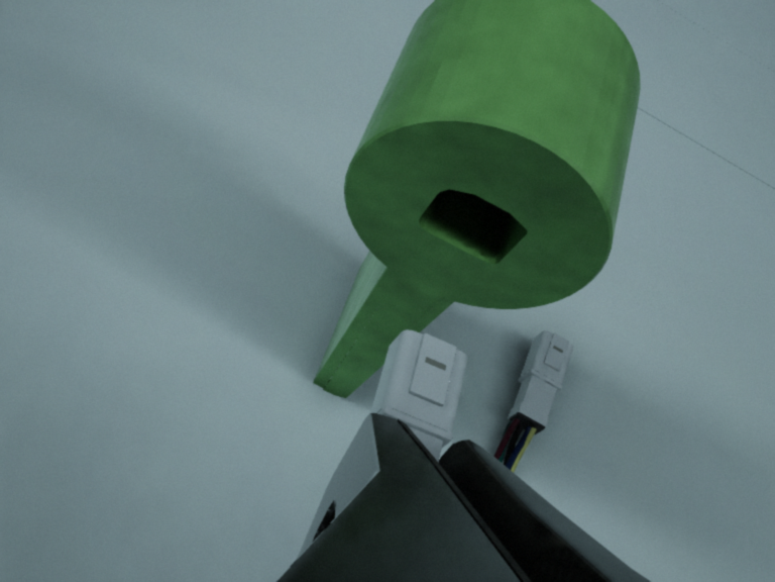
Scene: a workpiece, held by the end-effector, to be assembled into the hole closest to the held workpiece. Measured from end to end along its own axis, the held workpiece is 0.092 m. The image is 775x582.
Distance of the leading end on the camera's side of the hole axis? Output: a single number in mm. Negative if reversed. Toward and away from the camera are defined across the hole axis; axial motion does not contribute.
2
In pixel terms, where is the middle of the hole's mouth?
(472, 225)
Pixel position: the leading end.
(429, 350)
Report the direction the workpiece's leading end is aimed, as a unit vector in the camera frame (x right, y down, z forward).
[0.27, -0.77, 0.57]
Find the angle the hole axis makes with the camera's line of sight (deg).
49 degrees
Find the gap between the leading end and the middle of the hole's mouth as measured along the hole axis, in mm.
27 mm
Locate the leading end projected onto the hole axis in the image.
(430, 357)
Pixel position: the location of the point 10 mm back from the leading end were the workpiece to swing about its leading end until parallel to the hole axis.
(411, 407)
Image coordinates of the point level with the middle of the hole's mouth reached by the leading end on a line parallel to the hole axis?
(472, 217)
